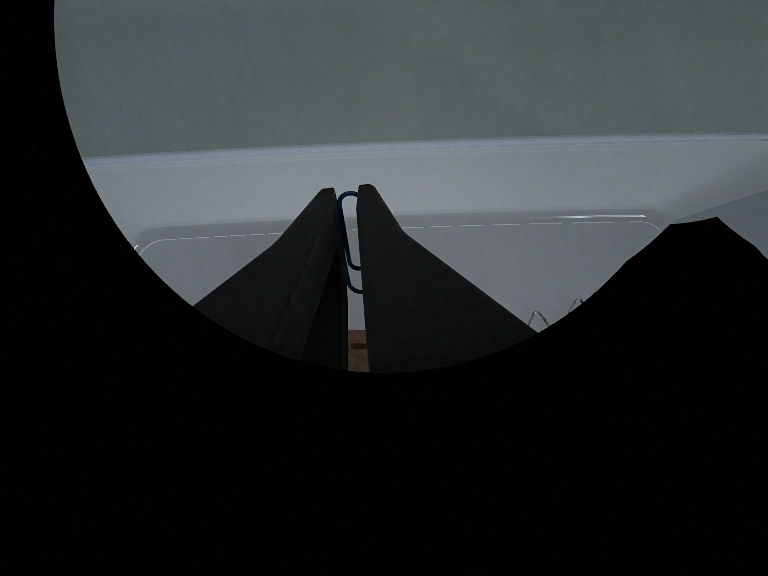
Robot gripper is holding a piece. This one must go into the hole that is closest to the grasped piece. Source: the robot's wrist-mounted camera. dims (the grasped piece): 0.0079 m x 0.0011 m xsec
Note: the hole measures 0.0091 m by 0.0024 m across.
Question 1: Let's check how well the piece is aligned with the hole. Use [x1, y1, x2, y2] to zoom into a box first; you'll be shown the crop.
[250, 180, 460, 390]
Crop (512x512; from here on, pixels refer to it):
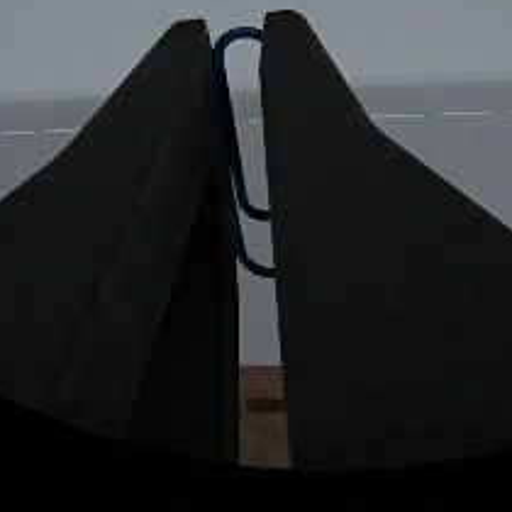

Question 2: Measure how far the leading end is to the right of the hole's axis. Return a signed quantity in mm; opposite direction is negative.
0

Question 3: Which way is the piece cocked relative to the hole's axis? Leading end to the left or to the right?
right

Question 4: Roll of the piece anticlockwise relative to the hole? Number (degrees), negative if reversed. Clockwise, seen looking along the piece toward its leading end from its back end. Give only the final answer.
0
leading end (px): [277, 277]
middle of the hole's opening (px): [287, 405]
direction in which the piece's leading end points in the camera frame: [0.11, 0.81, 0.58]
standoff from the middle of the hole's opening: 17 mm
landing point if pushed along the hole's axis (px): [283, 403]
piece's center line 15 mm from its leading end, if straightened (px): [271, 148]
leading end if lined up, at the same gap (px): [282, 279]
